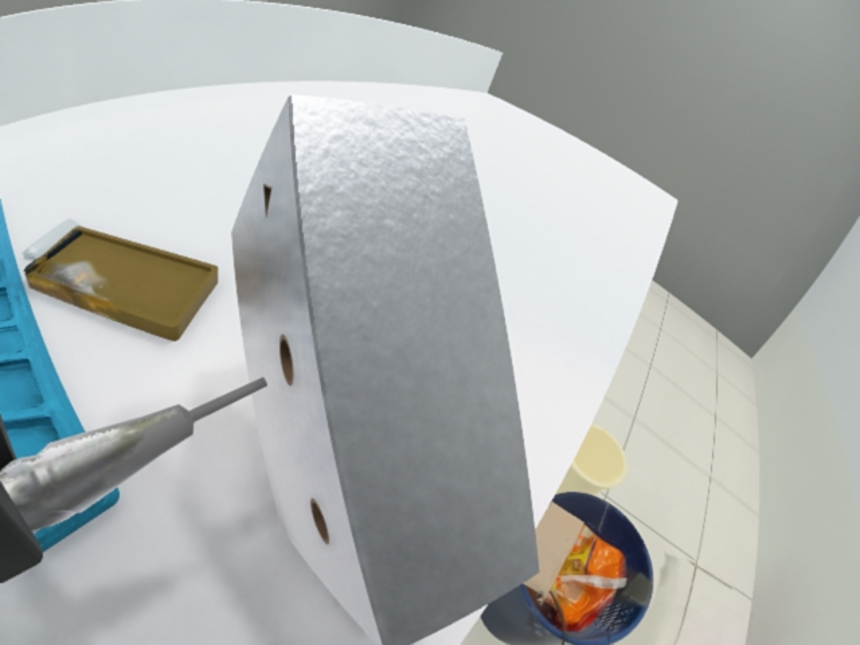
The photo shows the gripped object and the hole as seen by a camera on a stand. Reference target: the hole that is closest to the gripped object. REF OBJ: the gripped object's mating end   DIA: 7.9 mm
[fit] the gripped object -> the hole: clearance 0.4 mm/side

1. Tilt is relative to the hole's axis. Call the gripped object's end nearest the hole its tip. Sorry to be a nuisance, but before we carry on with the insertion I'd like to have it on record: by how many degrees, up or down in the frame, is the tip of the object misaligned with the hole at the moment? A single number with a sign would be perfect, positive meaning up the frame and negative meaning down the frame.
+15°
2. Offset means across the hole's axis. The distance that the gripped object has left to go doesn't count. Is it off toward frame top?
No
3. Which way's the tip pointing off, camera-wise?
Away from the camera.
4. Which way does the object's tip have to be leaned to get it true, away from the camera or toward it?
Toward
